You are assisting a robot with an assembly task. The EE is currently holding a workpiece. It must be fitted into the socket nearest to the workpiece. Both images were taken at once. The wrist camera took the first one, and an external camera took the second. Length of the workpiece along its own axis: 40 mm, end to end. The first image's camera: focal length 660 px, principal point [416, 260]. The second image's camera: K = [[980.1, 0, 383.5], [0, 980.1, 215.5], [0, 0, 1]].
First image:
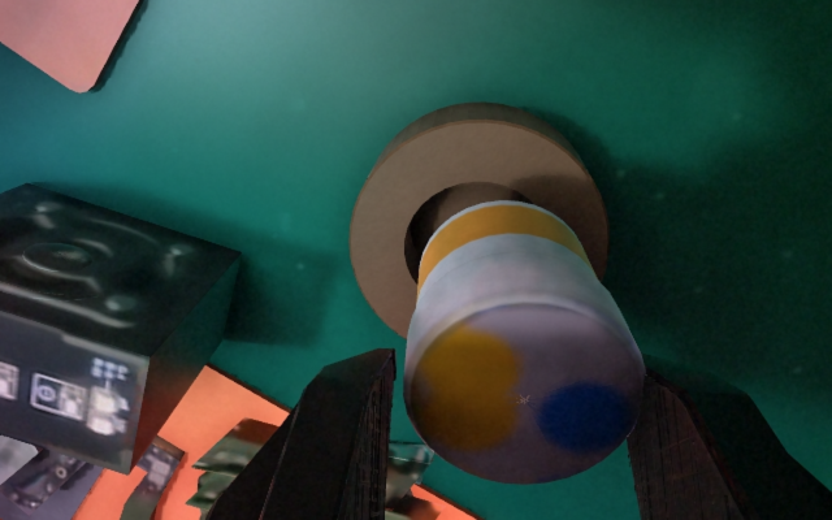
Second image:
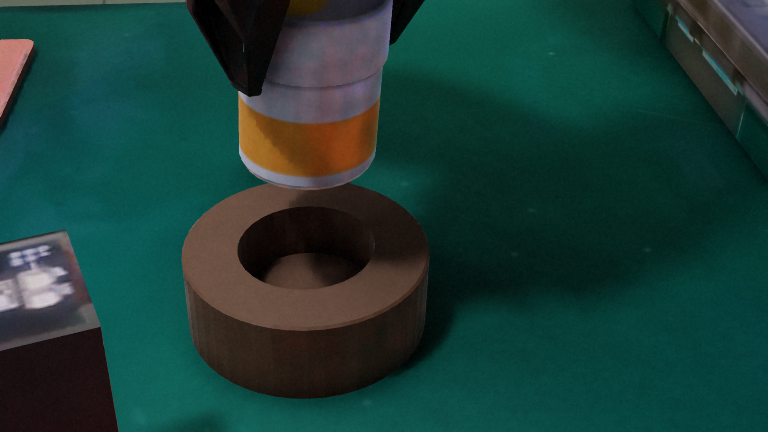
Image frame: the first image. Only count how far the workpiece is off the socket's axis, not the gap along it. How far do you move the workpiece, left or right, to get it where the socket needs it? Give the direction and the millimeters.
4.8 mm left
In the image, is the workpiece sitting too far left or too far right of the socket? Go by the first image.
Right
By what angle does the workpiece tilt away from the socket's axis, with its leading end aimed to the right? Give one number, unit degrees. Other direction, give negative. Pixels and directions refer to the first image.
-1
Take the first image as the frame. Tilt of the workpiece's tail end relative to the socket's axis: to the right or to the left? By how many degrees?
Right, 1°
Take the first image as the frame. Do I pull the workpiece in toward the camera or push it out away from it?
Push it out away from the camera, 4.0 mm.
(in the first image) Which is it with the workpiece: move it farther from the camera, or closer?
Move it farther from the camera, 4.0 mm.
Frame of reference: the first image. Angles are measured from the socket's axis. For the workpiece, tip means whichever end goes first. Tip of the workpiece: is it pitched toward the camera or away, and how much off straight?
Toward, 2°
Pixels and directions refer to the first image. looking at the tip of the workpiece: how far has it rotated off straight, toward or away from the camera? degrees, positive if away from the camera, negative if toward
-2°
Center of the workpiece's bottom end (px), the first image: [501, 273]
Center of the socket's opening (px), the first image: [477, 250]
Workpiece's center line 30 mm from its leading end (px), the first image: [512, 362]
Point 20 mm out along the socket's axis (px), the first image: [477, 289]
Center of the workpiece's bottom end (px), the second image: [307, 153]
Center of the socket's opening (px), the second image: [306, 245]
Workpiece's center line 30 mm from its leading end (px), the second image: [310, 33]
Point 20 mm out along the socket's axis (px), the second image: [305, 174]
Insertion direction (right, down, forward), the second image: [-0.03, 0.81, 0.58]
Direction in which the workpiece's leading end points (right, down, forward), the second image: [-0.07, 0.81, 0.59]
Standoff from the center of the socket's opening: 21.8 mm
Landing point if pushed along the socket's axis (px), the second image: [309, 230]
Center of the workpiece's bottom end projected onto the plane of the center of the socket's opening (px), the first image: [498, 232]
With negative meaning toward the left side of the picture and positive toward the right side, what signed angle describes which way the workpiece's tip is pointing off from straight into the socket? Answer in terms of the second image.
-2°
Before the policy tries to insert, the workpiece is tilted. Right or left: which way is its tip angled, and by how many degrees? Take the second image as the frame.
Left, 2 degrees
